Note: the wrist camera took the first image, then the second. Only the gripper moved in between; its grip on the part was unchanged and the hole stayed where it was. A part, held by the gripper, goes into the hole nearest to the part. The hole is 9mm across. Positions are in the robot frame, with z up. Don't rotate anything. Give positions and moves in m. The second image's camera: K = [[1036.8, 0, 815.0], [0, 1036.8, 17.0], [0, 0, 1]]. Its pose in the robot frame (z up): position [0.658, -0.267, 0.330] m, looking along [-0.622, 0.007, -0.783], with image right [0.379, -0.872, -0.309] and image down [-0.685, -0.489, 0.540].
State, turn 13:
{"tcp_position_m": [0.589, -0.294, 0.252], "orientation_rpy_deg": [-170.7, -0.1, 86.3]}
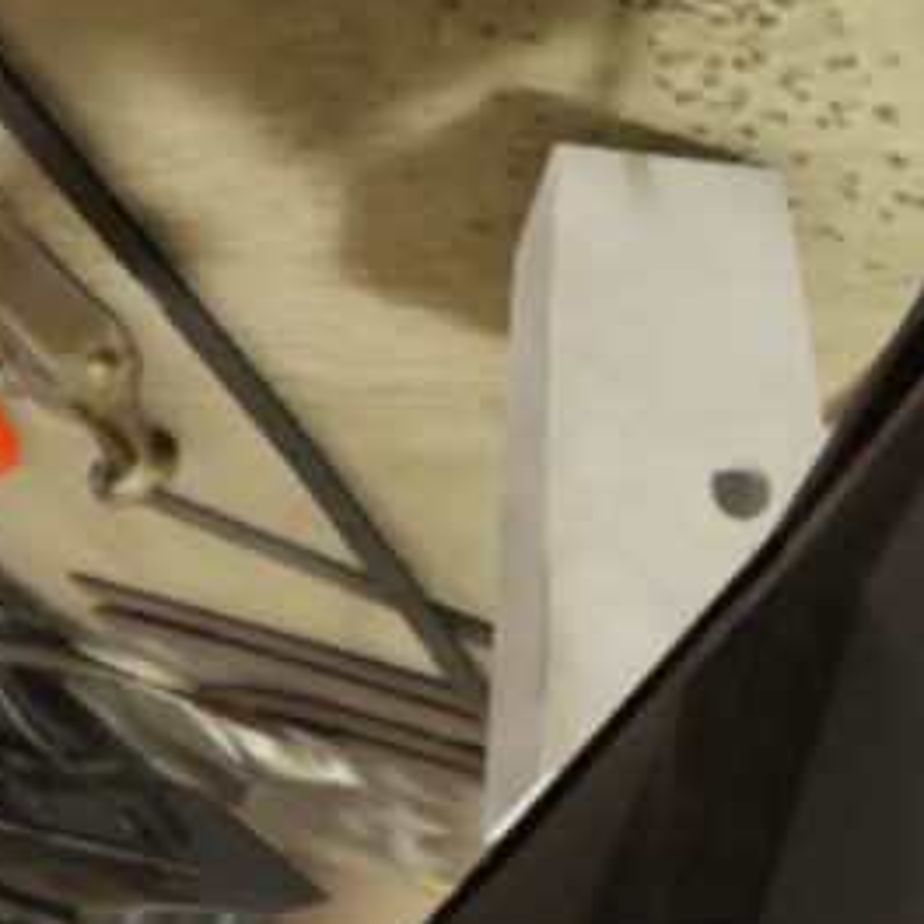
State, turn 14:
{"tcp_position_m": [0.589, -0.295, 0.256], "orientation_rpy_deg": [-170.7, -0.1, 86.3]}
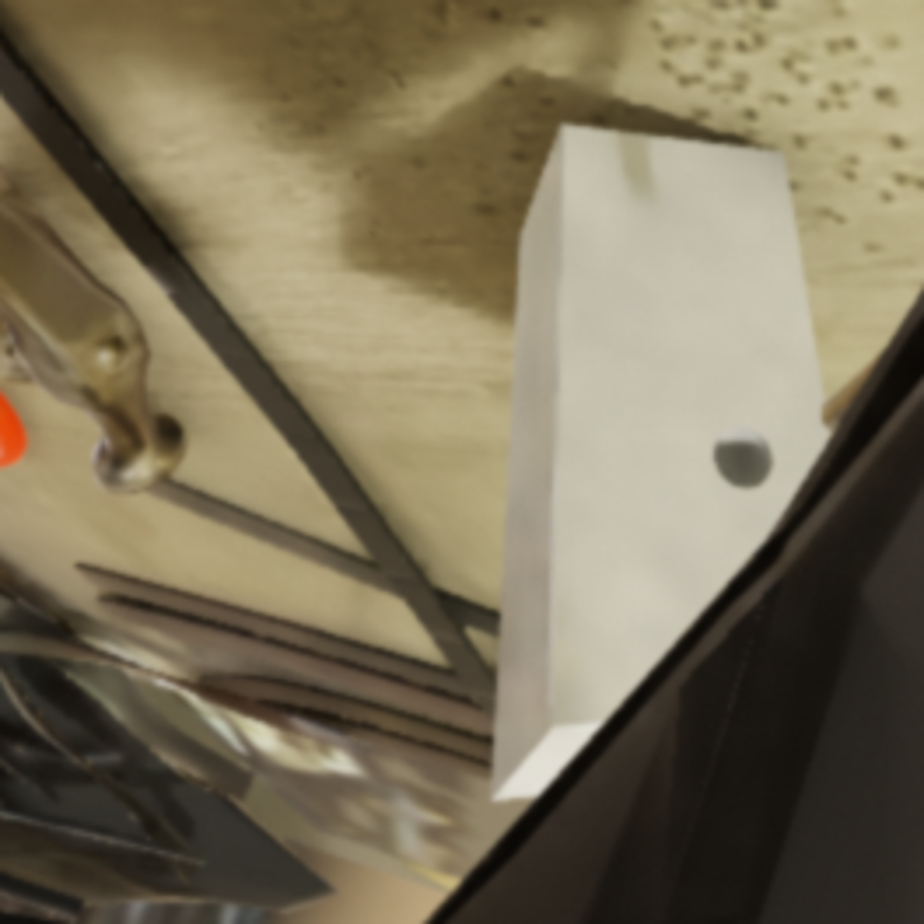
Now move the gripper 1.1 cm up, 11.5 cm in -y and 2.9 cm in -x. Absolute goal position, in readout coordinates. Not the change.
[0.560, -0.410, 0.267]
